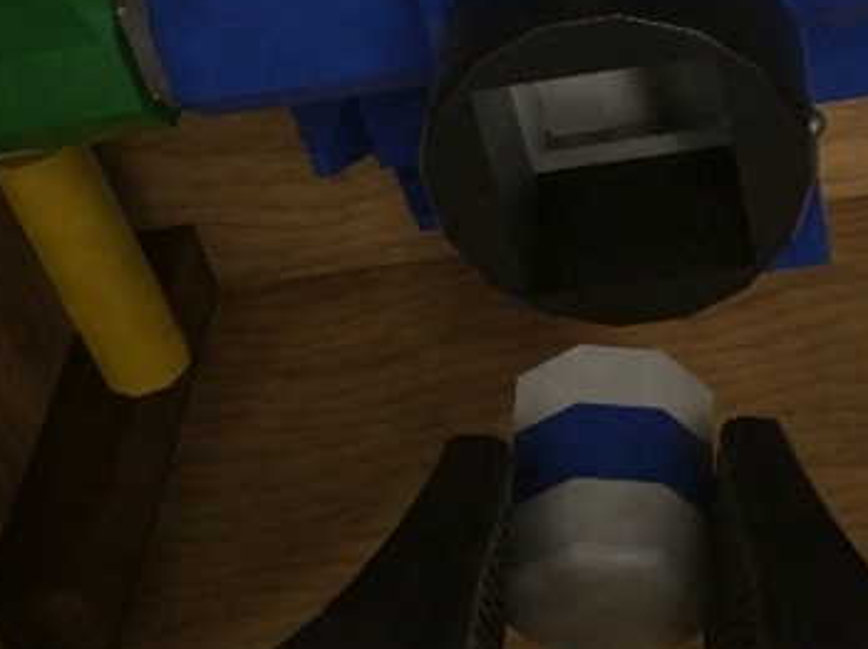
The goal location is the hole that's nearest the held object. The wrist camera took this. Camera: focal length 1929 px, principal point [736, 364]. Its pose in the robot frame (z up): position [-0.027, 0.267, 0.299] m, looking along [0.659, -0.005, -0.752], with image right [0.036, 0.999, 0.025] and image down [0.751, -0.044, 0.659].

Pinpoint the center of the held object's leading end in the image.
[612, 395]
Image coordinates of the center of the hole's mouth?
[618, 182]
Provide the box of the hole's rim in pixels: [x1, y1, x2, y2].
[467, 54, 757, 298]
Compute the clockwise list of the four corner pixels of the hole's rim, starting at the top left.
[467, 91], [716, 54], [757, 265], [529, 298]
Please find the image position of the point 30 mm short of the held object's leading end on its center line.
[606, 619]
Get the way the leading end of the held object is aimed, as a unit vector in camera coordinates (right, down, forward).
[-0.02, -0.77, 0.64]
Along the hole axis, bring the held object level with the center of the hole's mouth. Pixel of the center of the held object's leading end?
[615, 295]
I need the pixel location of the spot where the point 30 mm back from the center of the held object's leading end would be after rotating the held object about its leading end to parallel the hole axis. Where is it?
[605, 590]
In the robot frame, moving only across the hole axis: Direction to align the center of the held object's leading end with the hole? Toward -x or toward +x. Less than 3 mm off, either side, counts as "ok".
-x
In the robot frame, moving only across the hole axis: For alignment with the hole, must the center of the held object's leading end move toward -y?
no
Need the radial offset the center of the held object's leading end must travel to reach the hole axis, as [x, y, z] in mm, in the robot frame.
[-16.9, 1.6, 0.0]
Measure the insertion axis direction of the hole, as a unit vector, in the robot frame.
[0.00, 0.00, -1.00]
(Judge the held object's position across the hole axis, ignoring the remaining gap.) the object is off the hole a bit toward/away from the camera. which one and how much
away, 16.9 mm
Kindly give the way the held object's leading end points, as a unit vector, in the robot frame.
[-0.16, 0.01, -0.99]
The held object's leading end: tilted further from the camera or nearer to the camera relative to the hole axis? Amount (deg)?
nearer, 9.3 degrees
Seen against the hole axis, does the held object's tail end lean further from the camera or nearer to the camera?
further
